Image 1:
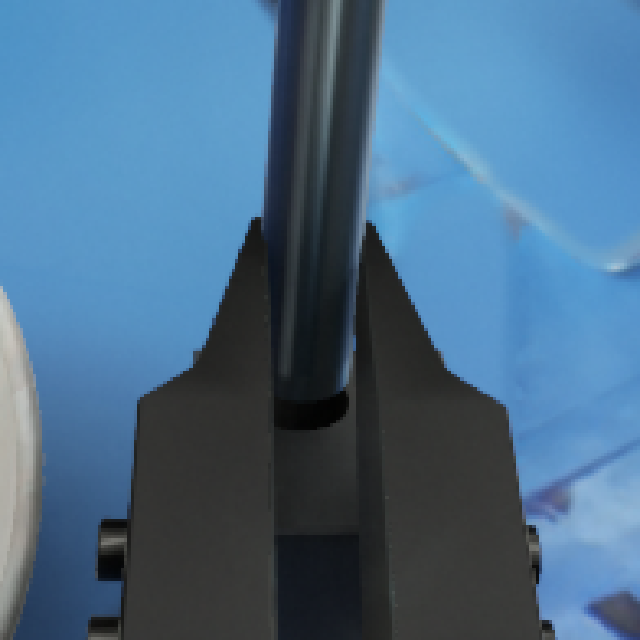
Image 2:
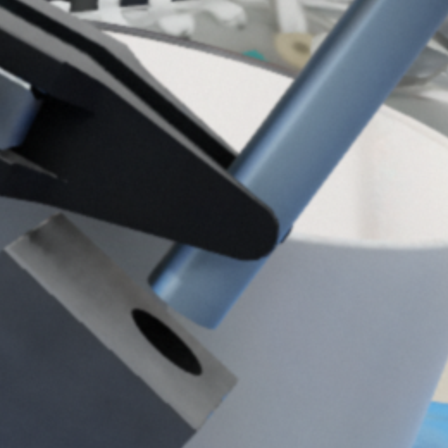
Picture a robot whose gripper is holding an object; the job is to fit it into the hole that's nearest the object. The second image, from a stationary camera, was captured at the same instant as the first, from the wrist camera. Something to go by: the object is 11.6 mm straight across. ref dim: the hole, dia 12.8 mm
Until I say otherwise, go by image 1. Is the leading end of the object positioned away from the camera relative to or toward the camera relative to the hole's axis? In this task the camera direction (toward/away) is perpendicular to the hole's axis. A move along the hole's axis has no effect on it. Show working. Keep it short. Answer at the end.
Image 1: leading end at [301, 369], hole at [296, 398]
Image 2: leading end at [182, 302], hole at [166, 342]
Let g be the gap along the axis, d the offset away from image 1's camera, and s the offset to the right in image 1
s ≈ 0.3 mm
In image 1 it looks 3.4 mm out along the axis: 0.83 g + 0.55 d = 3.4
In image 2 it looks -2.1 mm across the axis (right is positive): 0.99 d - 0.15 s = -2.1
Solving: g = 5.5 mm, d = -2.1 mm
Final answer: Toward
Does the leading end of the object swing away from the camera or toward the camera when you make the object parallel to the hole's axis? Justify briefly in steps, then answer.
Leading end at [301, 369]
30 mm back along its center line: [319, 149]
If it were straight, that would be at [320, 135]
The difference has a component of 12.5 px toward the camera
At about 3.76 px/mm, that's 12.5 / 3.76 = 3.3 mm
Its tail end leans asin(3.3 / 30) = 6° that way, so its leading end points away from the camera
Final answer: Toward
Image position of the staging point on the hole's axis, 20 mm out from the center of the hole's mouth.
[308, 249]
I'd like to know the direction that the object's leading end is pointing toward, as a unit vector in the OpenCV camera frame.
[-0.08, 0.90, 0.42]
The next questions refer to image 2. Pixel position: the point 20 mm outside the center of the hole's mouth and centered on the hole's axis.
[264, 237]
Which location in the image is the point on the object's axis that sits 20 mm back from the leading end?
[268, 186]
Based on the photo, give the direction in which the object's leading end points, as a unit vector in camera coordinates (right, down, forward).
[-0.57, 0.78, 0.25]
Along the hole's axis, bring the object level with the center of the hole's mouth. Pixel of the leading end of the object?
[155, 331]
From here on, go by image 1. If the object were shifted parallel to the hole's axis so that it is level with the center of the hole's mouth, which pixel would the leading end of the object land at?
[297, 409]
